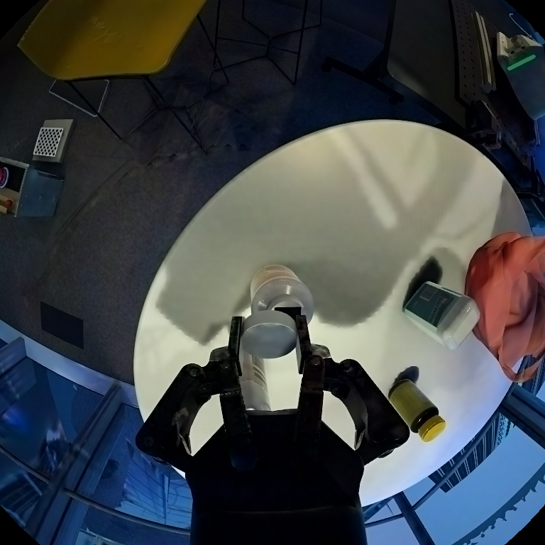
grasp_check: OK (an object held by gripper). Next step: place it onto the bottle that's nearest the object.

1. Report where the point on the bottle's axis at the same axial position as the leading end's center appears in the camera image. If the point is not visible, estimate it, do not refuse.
(290, 327)
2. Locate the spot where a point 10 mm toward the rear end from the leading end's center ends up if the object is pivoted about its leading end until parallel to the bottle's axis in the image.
(270, 335)
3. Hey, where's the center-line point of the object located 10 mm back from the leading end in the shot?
(269, 340)
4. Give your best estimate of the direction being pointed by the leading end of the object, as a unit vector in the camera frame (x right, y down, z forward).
[-0.04, -0.57, 0.82]
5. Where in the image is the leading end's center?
(268, 329)
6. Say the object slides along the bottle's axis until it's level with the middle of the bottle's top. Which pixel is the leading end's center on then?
(267, 321)
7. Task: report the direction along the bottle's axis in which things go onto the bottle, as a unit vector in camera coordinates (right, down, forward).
[-0.10, -0.21, 0.97]
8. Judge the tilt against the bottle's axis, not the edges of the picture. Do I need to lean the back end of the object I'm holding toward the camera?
Yes.
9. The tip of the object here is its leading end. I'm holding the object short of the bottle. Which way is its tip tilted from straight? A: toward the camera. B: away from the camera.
A
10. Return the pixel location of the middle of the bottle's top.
(287, 319)
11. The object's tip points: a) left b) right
b
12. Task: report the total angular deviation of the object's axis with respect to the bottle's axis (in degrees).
23°
